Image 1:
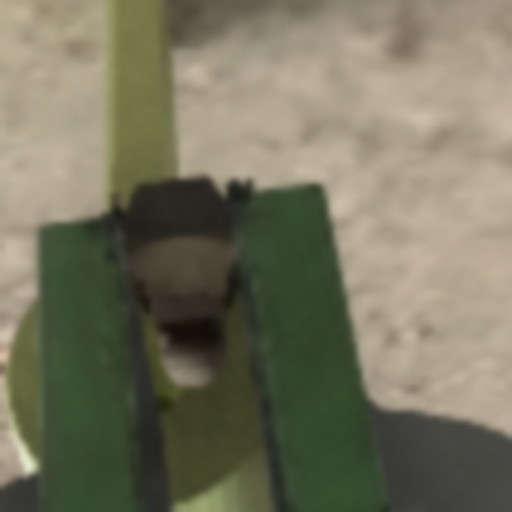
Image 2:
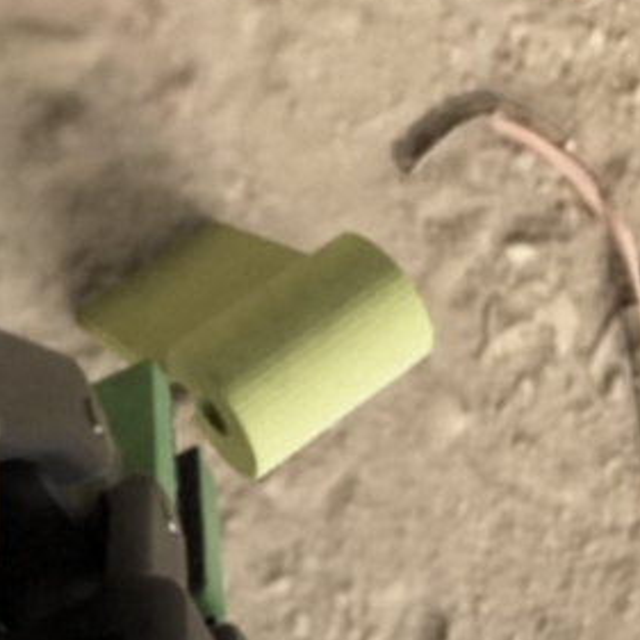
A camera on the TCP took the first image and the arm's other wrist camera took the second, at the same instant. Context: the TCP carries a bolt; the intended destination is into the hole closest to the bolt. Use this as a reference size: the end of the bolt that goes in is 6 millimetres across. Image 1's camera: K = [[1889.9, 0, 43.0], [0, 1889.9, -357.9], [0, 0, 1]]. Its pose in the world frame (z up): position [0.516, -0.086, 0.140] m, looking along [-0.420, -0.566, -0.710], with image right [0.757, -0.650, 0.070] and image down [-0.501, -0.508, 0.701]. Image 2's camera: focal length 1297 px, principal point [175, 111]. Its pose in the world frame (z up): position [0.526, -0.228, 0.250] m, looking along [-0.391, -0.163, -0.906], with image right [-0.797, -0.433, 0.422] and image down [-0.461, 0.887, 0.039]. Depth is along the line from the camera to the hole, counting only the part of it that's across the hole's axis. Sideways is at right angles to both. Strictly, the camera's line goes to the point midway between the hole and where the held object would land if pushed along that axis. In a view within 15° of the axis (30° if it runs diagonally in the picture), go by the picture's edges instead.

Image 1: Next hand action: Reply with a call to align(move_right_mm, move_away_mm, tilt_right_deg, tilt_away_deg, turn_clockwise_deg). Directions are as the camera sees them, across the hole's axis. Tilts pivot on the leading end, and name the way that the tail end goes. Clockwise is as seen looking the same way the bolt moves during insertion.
align(-5.0, 0.3, 0, 3, 0)
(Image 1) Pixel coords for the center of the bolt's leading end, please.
[193, 355]
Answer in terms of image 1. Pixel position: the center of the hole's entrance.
[139, 372]
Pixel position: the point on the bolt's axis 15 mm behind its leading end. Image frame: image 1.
[185, 286]
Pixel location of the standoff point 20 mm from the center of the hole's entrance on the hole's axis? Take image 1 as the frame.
[120, 268]
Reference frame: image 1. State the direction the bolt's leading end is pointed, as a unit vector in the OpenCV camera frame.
[0.10, 0.66, 0.74]
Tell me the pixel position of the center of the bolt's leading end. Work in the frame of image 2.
[186, 396]
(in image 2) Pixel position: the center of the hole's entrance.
[211, 413]
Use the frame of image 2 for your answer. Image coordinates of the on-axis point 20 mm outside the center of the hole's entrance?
[107, 486]
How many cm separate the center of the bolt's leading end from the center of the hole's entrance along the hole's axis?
0.25 cm
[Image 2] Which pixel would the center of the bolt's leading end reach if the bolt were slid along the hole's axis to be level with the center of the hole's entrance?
[198, 387]
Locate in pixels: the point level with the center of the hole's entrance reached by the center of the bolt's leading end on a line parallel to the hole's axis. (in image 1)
[194, 367]
